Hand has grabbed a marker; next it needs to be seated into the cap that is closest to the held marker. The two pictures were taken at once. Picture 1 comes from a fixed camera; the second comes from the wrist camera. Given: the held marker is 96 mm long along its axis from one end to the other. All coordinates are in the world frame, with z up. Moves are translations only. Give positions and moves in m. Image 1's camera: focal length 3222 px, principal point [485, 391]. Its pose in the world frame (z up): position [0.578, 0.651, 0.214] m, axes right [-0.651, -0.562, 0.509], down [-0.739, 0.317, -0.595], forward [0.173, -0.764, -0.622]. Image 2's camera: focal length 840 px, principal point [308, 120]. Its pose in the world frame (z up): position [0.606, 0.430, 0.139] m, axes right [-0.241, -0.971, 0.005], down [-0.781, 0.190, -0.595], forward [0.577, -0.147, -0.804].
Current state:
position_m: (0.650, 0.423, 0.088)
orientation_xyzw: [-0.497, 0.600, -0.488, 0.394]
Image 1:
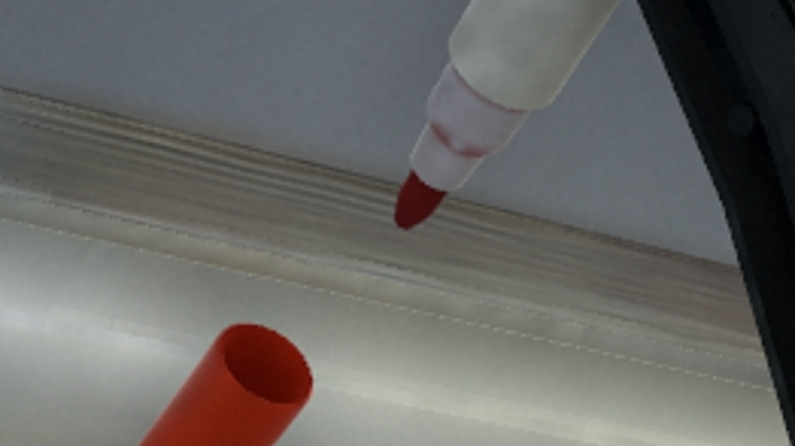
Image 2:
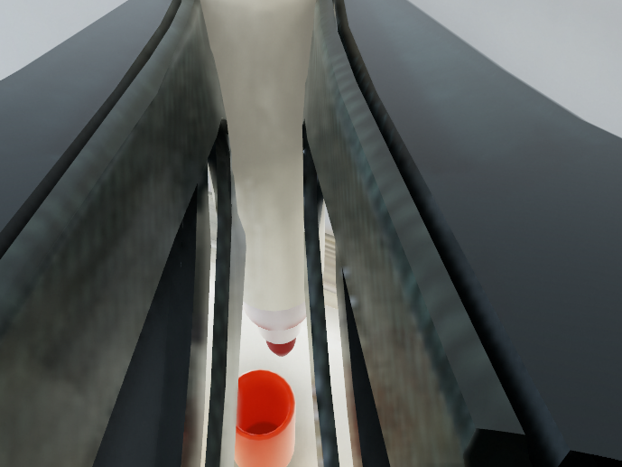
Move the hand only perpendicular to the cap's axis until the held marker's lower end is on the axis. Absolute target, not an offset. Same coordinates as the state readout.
(0.651, 0.427, 0.088)

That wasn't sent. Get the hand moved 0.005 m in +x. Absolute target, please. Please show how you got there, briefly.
Now at (0.650, 0.423, 0.088)
Move by (0.005, 0.000, 0.000)
x: 0.650 + 0.005 = 0.655
y: 0.423 + 0.000 = 0.423
z: 0.088 + 0.000 = 0.088
So: (0.655, 0.423, 0.088)
